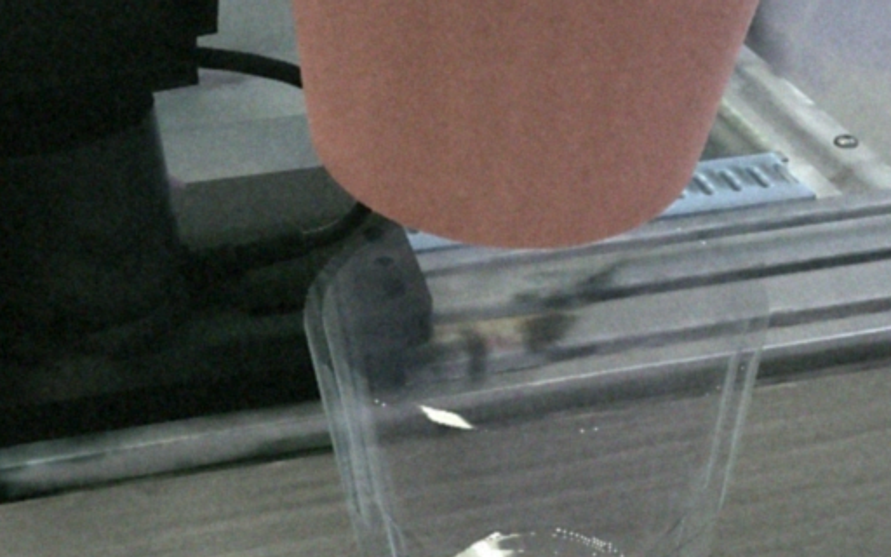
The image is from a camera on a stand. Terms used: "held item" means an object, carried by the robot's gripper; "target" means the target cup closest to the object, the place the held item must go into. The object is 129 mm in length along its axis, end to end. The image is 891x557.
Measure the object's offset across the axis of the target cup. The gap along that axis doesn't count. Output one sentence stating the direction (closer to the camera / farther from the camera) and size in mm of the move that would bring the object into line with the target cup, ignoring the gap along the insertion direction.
Move it 9.5 mm farther from the camera.
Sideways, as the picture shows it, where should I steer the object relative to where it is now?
Further right
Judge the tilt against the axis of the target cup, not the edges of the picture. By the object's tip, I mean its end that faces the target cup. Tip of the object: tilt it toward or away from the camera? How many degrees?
Toward, 9°
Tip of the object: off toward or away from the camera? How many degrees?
Away, 9°
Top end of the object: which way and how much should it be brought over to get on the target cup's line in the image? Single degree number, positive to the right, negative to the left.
-6°
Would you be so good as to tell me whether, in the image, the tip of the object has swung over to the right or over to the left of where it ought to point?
It has swung 6° over to the left.
